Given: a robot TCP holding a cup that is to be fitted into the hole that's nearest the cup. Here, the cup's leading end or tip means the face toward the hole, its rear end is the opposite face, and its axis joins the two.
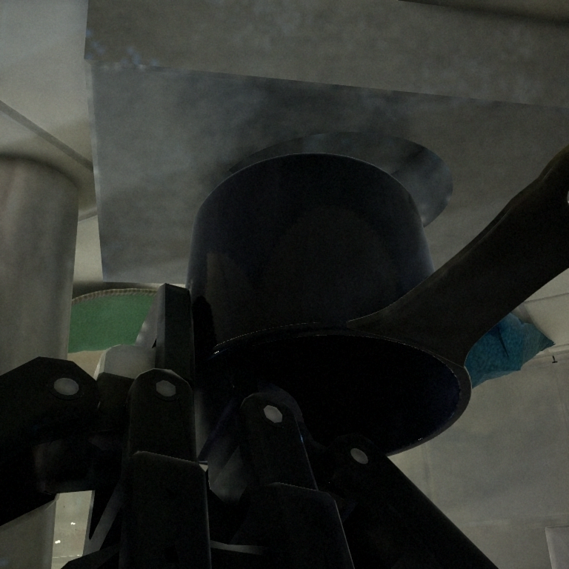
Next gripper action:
Tilt the cup's rear end 14° away from the viewer, pivoting on its leading end. Shift the cup 8.5 mm to the right and 4.0 mm away from the viewer. Then slide it straight in.
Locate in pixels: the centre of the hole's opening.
[330, 205]
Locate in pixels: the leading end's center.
[305, 232]
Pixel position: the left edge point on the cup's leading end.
[198, 242]
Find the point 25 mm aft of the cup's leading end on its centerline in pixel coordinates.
[310, 297]
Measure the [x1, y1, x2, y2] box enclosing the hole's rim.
[209, 132, 452, 258]
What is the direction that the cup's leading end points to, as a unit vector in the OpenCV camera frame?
[-0.03, -0.80, 0.60]
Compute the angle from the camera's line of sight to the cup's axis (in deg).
48°
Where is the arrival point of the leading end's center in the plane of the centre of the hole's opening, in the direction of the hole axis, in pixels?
[303, 202]
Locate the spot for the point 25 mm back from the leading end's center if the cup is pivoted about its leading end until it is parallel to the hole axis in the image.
[311, 307]
